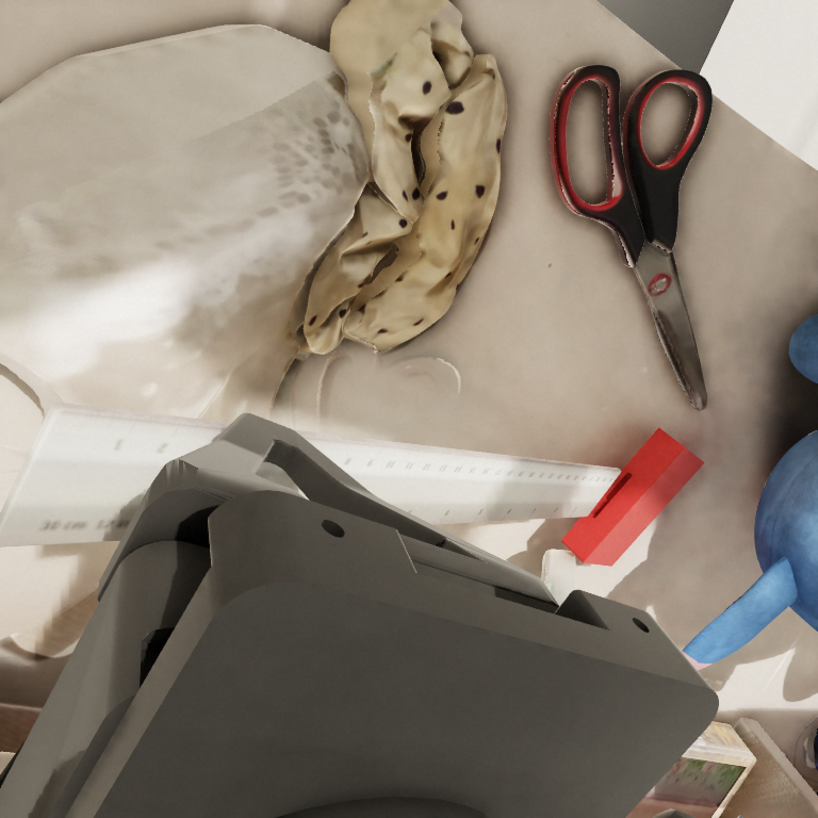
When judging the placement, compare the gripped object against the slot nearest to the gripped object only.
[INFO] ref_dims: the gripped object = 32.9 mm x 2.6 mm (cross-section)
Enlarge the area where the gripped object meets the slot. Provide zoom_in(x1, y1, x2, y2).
zoom_in(510, 390, 700, 580)
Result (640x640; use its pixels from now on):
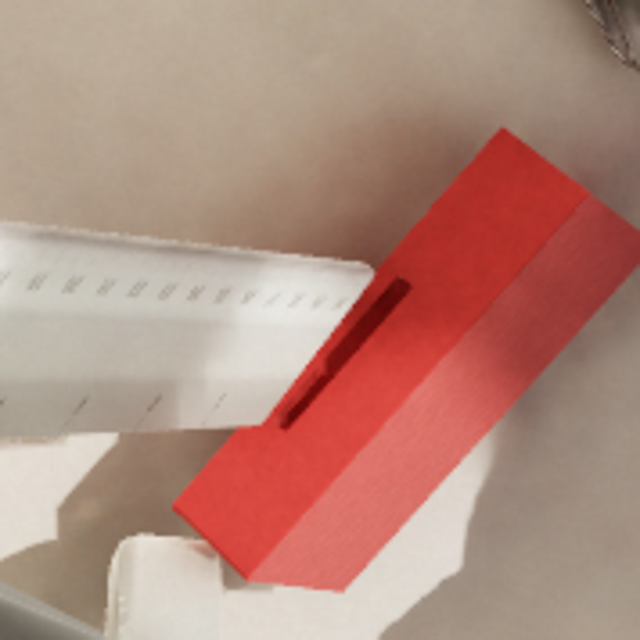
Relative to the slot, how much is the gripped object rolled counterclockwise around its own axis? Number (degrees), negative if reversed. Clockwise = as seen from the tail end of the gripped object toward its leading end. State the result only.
+2
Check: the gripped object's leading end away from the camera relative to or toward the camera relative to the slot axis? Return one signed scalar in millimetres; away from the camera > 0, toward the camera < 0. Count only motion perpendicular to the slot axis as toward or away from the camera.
-2
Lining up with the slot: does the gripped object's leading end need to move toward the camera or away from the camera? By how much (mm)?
away, 2 mm
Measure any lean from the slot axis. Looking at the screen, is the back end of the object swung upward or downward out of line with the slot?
downward
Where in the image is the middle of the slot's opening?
(341, 354)
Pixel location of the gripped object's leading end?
(313, 345)
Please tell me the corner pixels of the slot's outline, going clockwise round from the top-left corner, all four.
(398, 274), (413, 286), (285, 433), (271, 419)
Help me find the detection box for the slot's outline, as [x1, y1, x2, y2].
[271, 274, 413, 433]
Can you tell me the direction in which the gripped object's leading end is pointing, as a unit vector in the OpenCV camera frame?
[0.58, 0.11, 0.81]
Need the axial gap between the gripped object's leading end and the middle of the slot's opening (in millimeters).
21 mm
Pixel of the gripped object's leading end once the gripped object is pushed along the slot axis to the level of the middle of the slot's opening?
(353, 360)
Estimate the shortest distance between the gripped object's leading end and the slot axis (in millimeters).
2 mm
